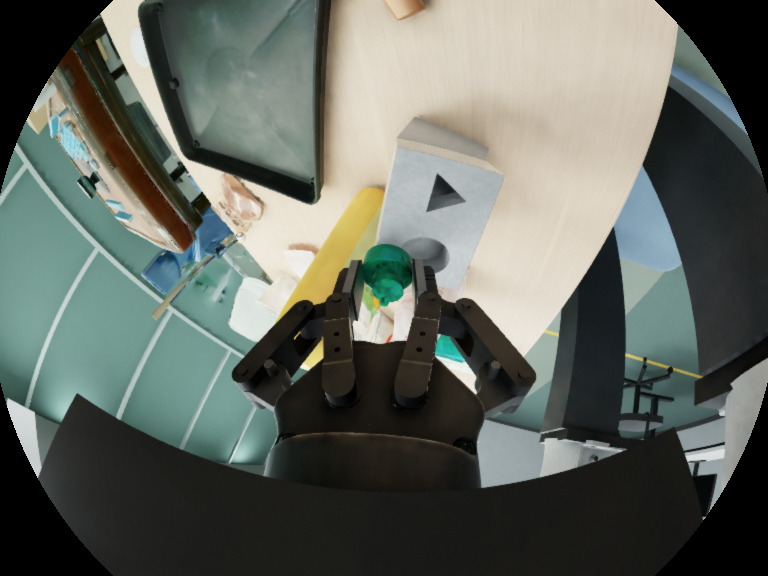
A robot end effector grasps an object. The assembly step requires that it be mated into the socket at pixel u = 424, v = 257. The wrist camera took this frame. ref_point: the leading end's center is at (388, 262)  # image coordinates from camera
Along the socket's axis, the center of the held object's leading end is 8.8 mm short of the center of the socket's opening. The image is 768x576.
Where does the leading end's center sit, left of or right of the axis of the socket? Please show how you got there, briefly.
Leading end at (388, 262), socket at (424, 257)
Gap along the axis ≈ 8.8 mm
Pushed straight in, it lands at (388, 255)
Its miss has a component of 35.7 px left
Scale that way ≈ 1.32 px/mm
Offset = 35.7 / 1.32 = 27.0 mm
Answer: Left

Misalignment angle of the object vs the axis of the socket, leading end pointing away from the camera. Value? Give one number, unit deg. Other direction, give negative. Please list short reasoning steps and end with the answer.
Leading end at (388, 262)
30 mm back along its center line: (387, 285)
If it were straight, that would be at (387, 288)
The difference has a component of 2.7 px towards the camera
At about 1.23 px/mm, that's 2.7 / 1.23 = 2.2 mm
Its rear end leans asin(2.2 / 30) = 4° that way, so its leading end points away from the camera
Answer: 4

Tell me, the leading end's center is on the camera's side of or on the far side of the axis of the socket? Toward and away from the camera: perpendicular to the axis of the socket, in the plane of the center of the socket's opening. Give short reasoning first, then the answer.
Leading end at (388, 262), socket at (424, 257)
Gap along the axis ≈ 8.8 mm
Pushed straight in, it lands at (388, 255)
Its miss has a component of 3.9 px towards the camera
Scale that way ≈ 1.11 px/mm
Offset = 3.9 / 1.11 = 3.5 mm
Answer: Camera's side

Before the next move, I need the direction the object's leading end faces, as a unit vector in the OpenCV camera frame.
[0.02, -0.57, 0.82]

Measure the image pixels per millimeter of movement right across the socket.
1.3

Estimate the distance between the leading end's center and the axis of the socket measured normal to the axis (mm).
27.2 mm
